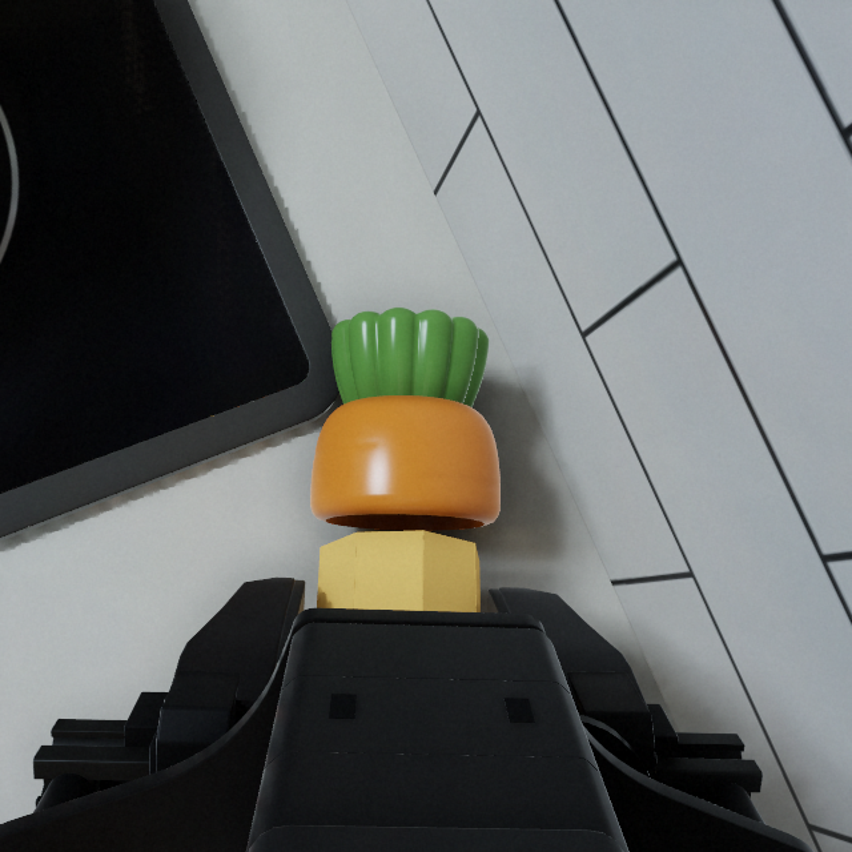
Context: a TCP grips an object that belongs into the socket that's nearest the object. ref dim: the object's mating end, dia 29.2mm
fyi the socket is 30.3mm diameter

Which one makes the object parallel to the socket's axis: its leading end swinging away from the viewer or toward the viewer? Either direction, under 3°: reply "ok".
toward

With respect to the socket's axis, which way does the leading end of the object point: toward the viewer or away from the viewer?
away

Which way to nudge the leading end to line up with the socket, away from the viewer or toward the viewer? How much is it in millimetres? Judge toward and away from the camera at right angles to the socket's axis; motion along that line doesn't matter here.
Can't tell exactly from this view: somewhere between 3 mm toward and 8 mm away. I'd look again from closer, or from another side.

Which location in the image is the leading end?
(401,553)

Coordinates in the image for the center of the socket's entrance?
(404,522)

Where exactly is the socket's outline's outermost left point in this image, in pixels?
(324,520)

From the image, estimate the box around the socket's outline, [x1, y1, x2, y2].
[325, 513, 485, 530]

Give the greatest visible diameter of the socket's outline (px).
160 px

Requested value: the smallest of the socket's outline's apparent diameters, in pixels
16 px

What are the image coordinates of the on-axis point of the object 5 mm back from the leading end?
(401,579)

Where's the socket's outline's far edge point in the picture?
(404,529)

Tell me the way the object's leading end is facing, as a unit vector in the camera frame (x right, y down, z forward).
[0.01, -0.92, 0.40]

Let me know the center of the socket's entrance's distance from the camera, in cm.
17.5 cm

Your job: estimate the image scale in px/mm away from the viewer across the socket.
0.5

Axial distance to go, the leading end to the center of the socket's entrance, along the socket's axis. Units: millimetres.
6 mm

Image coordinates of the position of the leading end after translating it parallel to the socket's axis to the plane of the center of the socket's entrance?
(402,522)

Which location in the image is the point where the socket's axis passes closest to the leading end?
(404,553)

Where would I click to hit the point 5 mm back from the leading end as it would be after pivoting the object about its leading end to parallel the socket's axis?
(400,579)
